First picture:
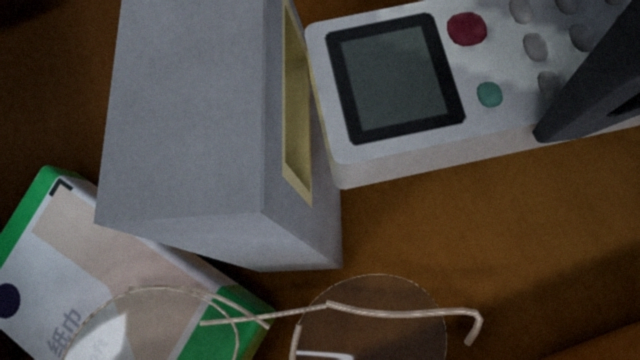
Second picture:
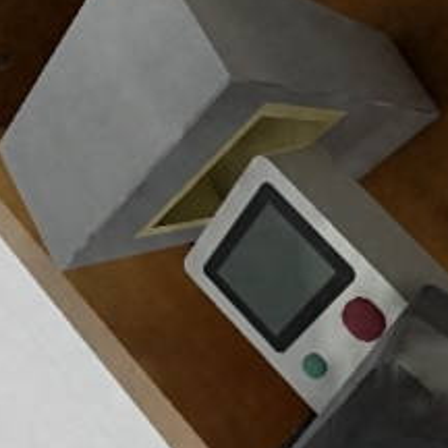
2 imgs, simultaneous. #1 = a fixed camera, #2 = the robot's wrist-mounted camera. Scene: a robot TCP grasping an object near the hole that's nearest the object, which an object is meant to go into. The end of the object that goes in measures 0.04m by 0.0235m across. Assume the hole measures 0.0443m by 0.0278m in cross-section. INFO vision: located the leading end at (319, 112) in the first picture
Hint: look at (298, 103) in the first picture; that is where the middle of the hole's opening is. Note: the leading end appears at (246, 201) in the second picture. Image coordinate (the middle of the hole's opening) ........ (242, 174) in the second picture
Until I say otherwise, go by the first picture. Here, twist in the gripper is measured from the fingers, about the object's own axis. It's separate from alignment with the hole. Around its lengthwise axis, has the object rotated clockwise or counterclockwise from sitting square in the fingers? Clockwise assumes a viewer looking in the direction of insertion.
Counterclockwise

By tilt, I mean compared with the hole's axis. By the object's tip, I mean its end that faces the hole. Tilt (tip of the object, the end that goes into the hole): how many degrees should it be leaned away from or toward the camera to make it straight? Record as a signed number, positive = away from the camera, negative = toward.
12°

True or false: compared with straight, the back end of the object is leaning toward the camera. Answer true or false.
false

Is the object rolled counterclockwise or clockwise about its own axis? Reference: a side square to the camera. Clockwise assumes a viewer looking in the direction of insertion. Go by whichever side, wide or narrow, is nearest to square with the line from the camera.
Clockwise

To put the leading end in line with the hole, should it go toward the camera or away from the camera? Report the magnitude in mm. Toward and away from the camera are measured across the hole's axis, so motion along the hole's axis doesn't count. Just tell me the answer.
Away, 1.2 mm

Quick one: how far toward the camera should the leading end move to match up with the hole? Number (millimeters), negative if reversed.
-1.2

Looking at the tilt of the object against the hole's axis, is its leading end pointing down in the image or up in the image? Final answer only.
Down

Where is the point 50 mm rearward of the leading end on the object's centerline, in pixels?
(496, 75)

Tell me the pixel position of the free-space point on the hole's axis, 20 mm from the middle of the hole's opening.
(369, 95)

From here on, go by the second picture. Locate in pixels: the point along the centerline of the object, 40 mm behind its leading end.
(357, 316)

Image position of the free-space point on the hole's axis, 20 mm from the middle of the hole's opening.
(281, 241)

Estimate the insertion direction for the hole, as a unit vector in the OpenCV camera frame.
[-0.52, -0.84, 0.16]

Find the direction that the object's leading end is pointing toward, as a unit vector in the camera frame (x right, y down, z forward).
[-0.70, -0.71, 0.12]

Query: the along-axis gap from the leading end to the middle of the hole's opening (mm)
6.0 mm

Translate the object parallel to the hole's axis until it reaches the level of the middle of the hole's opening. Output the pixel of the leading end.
(235, 181)

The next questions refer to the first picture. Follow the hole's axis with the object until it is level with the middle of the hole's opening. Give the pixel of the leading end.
(298, 114)
